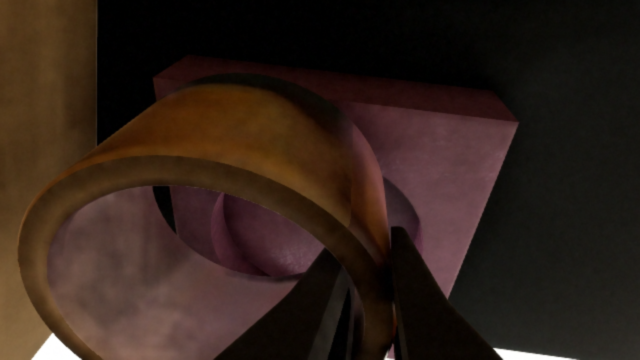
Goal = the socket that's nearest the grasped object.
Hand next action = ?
Move the grasped object 25.0 mm right and 26.6 mm farther from the camera. Then slide it straight in.
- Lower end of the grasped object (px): (256, 199)
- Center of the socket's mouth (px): (314, 247)
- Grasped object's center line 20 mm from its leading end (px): (239, 238)
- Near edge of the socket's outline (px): (344, 158)
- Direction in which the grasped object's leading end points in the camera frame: [0.09, -0.52, 0.85]
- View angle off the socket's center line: 43°
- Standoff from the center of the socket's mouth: 13.9 mm
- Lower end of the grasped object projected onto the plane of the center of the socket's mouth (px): (265, 176)
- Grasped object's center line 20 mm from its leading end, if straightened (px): (238, 239)
